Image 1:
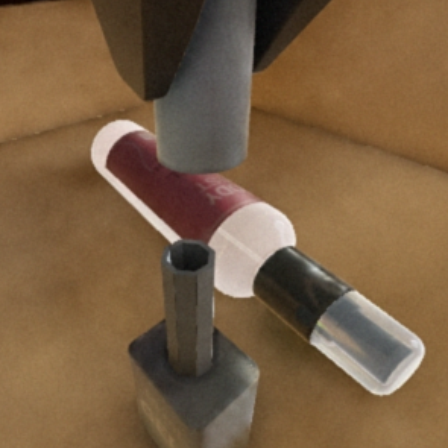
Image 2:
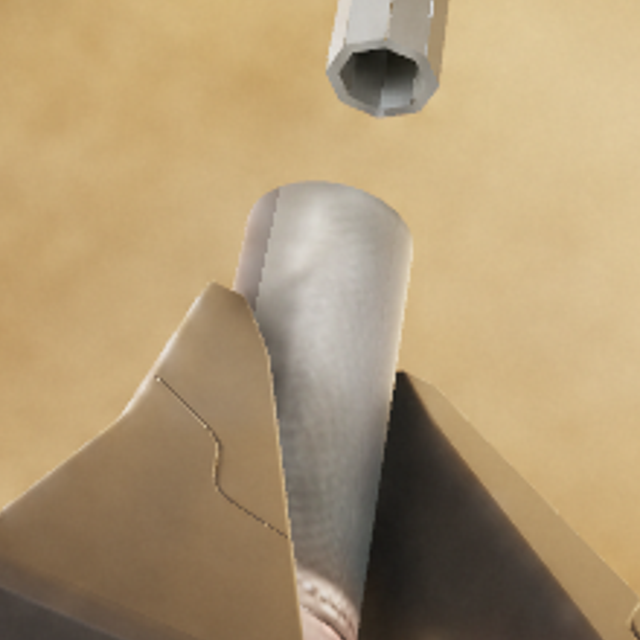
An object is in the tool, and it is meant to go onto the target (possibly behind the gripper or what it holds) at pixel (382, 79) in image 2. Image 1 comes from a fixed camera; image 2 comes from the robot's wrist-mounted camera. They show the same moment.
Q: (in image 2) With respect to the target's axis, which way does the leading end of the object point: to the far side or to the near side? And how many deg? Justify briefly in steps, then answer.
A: If it were straight, the object would be seen about 51° from end-on
It's seen about 52° from end-on
Its back end leans 52 - 51 = 1° to the far side, so its leading end points to the near side
=> 1° to the near side
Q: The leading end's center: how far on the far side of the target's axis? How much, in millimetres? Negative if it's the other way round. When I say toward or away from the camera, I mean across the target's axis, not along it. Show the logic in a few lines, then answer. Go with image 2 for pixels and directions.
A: Image 2: leading end at (329, 237), target at (382, 79)
Image 1: leading end at (201, 153), target at (188, 256)
Let g be the gap along the axis, d the offset away from image 2's camera, and s the offset to the right in image 2
s ≈ -2.8 mm
In image 2 it looks 16.8 mm out along the axis: 0.71 g + 0.7 d + 0.01 s = 16.8
In image 1 it looks 3.0 mm across the axis (right is positive): -0.84 d - 0.55 s = 3.0
Solving: g = 25.4 mm, d = -1.7 mm
=> -1.7
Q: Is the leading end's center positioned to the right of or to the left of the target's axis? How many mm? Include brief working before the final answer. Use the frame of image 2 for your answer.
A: Leading end at (329, 237), target at (382, 79)
Gap along the axis ≈ 25.4 mm
Pushed straight on, it lands at (359, 64)
Its miss has a component of 25.2 px left
Scale that way ≈ 8.85 px/mm
Offset = 25.2 / 8.85 = 2.8 mm
=> 2.8 mm left
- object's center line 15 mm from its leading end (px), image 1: (200, 72)
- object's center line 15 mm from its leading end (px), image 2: (307, 359)
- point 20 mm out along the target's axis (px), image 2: (361, 212)
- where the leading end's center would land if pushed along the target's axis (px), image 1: (201, 252)
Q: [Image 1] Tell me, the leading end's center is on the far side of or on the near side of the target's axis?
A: far side
